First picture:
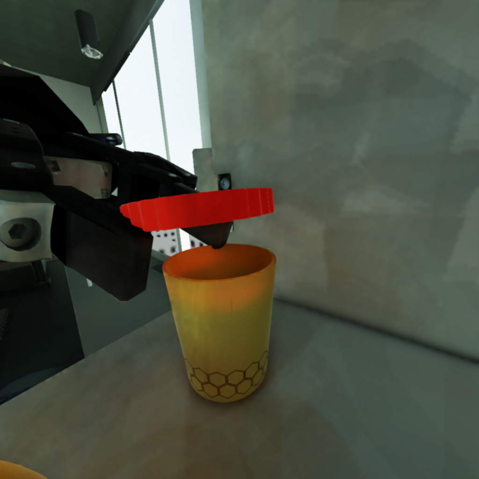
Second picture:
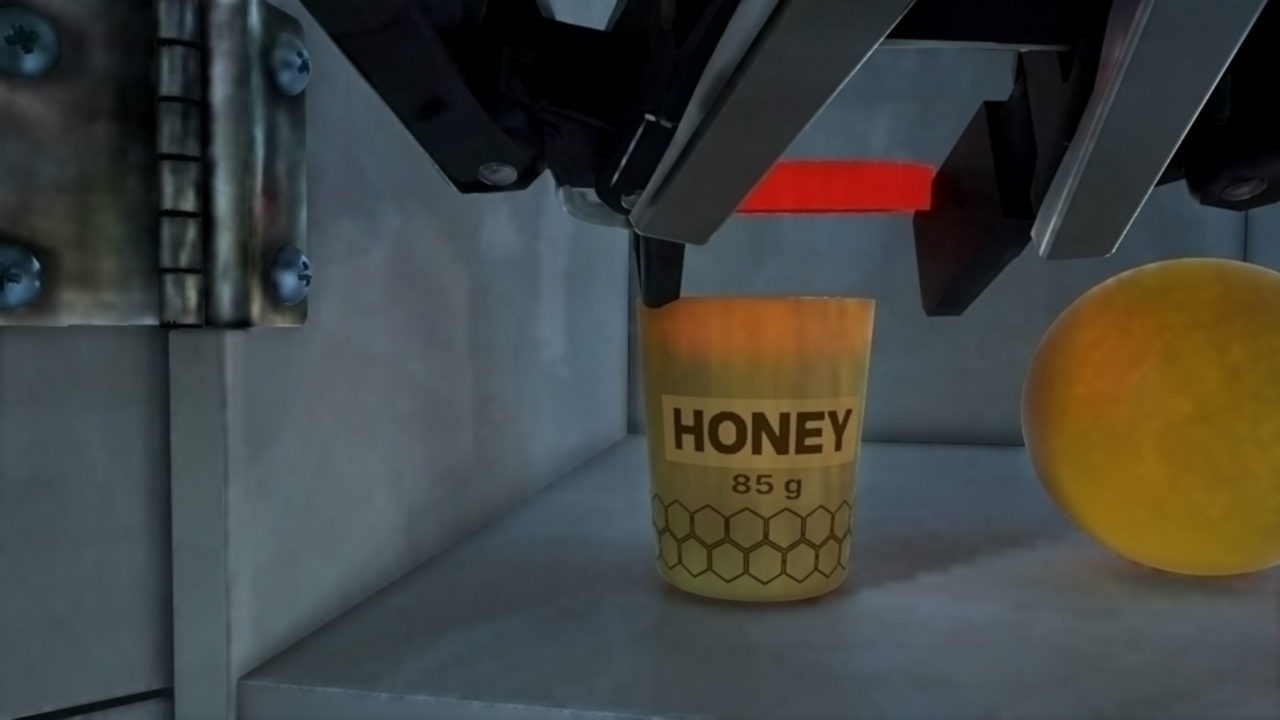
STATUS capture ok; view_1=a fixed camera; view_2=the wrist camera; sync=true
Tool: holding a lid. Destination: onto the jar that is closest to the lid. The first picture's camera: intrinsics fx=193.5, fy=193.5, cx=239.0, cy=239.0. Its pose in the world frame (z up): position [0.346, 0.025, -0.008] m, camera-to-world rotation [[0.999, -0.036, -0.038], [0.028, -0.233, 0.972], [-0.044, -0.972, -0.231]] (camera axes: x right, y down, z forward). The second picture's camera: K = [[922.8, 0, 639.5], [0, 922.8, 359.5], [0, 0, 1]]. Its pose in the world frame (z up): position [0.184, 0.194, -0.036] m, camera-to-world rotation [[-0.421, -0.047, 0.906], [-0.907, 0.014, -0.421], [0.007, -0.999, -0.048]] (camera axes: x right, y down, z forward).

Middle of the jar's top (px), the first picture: [220, 257]
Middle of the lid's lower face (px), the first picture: [204, 219]
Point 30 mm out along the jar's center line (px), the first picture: [215, 181]
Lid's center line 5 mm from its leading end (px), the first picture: [202, 205]
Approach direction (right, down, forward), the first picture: [0.04, 0.97, 0.23]
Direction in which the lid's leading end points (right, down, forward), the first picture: [0.12, 0.98, 0.18]
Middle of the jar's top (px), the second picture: [753, 299]
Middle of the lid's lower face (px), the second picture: [794, 211]
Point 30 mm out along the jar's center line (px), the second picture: [755, 140]
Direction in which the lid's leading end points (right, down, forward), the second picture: [0.00, 0.99, 0.14]
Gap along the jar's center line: 17 mm
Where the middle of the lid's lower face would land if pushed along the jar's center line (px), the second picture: [793, 299]
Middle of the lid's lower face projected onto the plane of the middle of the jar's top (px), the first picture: [208, 262]
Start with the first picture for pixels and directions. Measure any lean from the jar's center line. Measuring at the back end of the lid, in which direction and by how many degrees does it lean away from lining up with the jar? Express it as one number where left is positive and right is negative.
+4°
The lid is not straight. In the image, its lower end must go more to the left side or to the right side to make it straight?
left
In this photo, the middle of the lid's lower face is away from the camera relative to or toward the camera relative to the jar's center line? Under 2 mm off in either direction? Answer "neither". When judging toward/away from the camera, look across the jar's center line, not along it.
Toward
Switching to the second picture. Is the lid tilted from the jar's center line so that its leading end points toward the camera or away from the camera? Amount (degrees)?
Away, 5°
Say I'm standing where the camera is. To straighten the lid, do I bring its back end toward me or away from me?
Away
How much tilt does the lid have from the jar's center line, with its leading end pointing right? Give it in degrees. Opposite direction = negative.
0
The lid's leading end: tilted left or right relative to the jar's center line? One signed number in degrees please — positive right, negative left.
0
